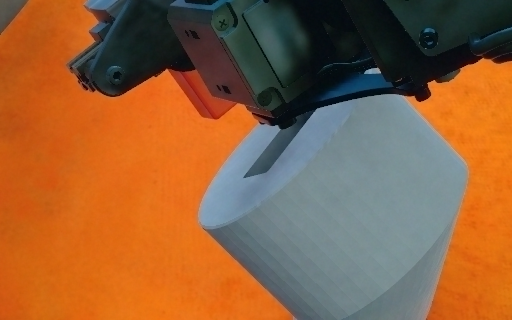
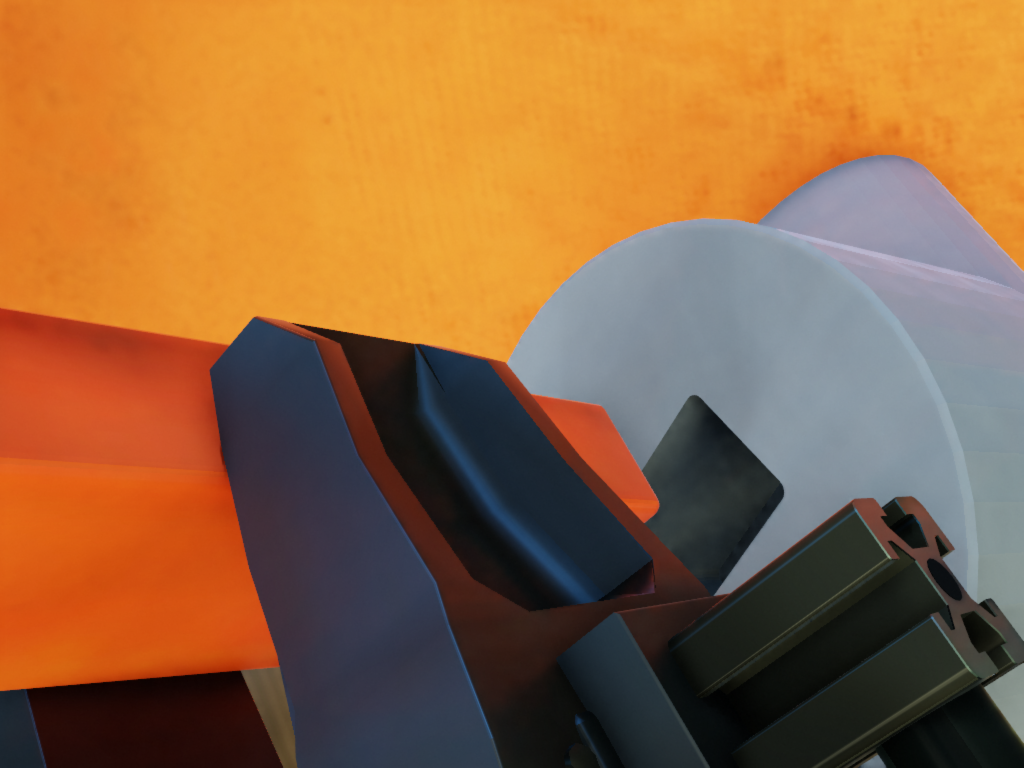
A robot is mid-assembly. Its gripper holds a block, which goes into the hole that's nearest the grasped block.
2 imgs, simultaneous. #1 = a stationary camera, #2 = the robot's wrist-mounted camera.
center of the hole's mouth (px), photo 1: (281,140)
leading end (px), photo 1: (241,94)
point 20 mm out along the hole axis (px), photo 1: (242,100)
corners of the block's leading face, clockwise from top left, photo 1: (202,119), (265,68), (281,69), (216,121)
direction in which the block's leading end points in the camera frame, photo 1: [0.56, 0.78, 0.29]
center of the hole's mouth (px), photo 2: (669,541)
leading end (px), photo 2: (548,529)
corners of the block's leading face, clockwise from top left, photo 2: (444,549), (605,401), (668,507), (494,652)
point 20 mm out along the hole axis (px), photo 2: (554,545)
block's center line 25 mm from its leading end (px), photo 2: (392,525)
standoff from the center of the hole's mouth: 2.14 cm
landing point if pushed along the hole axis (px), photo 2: (673,526)
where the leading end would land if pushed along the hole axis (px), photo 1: (283,137)
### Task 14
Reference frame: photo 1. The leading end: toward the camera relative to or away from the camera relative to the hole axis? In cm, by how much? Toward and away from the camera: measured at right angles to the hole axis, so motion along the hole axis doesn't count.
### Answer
0.14 cm away
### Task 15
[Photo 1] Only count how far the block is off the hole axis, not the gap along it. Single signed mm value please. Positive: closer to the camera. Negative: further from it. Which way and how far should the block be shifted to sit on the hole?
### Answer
1.4
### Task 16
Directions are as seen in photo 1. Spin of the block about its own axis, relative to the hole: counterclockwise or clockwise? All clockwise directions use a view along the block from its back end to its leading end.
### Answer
clockwise
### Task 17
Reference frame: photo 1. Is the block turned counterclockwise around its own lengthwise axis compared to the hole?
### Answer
no
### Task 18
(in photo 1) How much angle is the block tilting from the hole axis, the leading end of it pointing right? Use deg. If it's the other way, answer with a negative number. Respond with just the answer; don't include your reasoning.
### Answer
-9
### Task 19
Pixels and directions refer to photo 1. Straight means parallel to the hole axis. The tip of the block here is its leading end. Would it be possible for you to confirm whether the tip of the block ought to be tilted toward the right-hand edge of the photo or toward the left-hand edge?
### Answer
It ought to be tilted toward the right-hand edge.
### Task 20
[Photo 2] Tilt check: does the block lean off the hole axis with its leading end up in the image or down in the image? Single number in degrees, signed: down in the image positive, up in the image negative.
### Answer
2
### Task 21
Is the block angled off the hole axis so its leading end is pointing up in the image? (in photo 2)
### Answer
no
